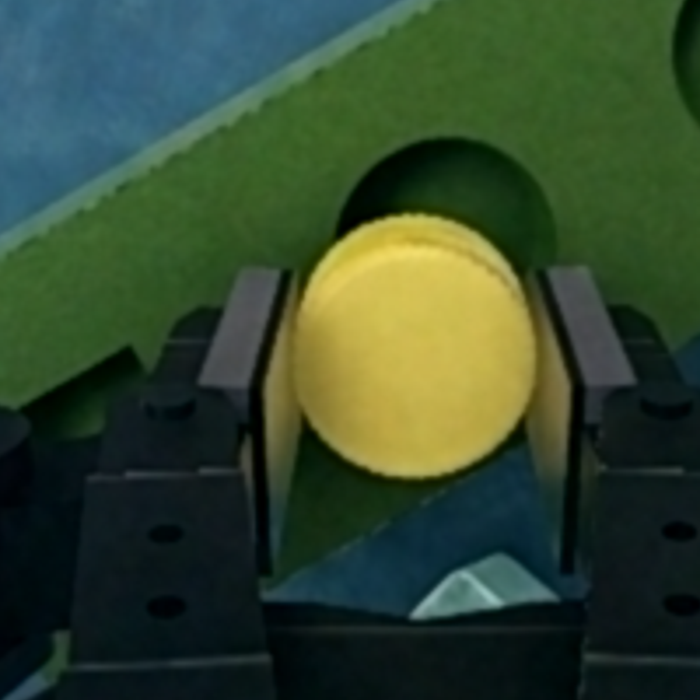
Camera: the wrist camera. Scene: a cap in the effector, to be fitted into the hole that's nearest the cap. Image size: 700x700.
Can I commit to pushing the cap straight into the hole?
No. Swing the cap's rear end 8° right, pivoting on its leading end. Move the cap 5.3 mm right and 9.1 mm up in the image. Then slide it straight in.

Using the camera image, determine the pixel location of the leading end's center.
(413, 325)

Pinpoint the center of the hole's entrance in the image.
(446, 250)

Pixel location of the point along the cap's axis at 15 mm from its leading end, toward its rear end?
(414, 355)

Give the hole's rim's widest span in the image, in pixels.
228 px

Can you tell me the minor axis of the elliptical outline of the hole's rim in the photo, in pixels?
218 px

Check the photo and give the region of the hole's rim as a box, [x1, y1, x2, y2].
[333, 137, 557, 359]

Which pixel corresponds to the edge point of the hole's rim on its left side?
(333, 252)

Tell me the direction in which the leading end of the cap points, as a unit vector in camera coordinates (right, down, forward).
[0.04, -0.07, 1.00]

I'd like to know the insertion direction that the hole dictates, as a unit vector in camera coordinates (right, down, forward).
[-0.11, -0.08, 0.99]

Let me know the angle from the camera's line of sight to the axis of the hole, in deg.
15°

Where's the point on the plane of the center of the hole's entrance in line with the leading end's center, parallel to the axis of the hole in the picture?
(407, 316)
